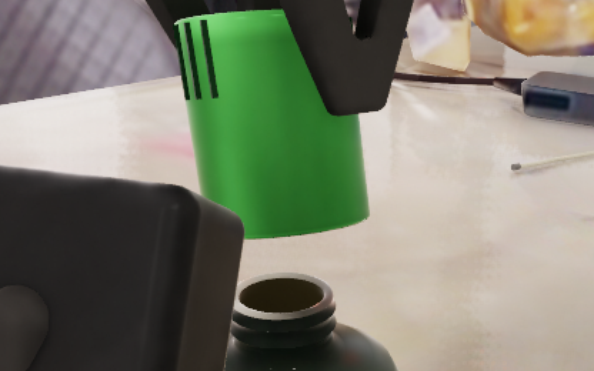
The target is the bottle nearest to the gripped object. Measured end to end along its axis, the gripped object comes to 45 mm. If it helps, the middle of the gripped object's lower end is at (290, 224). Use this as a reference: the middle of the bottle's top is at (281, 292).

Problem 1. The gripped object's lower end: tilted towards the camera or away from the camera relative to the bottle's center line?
towards
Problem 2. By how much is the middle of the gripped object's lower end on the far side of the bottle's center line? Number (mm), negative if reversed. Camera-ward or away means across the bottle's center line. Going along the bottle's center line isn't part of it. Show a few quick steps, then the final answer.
Lower end at (290, 224), bottle at (281, 292)
Gap along the axis ≈ 21.1 mm
Pushed straight on, it lands at (293, 306)
Its miss has a component of 14.4 px towards the camera
Scale that way ≈ 1.85 px/mm
Offset = 14.4 / 1.85 = 7.8 mm
Answer: -7.8
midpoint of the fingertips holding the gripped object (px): (299, 115)
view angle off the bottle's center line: 64 degrees
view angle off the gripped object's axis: 82 degrees
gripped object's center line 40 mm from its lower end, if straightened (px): (282, 45)
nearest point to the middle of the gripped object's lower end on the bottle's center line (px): (277, 212)
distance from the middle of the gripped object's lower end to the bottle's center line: 8.2 mm
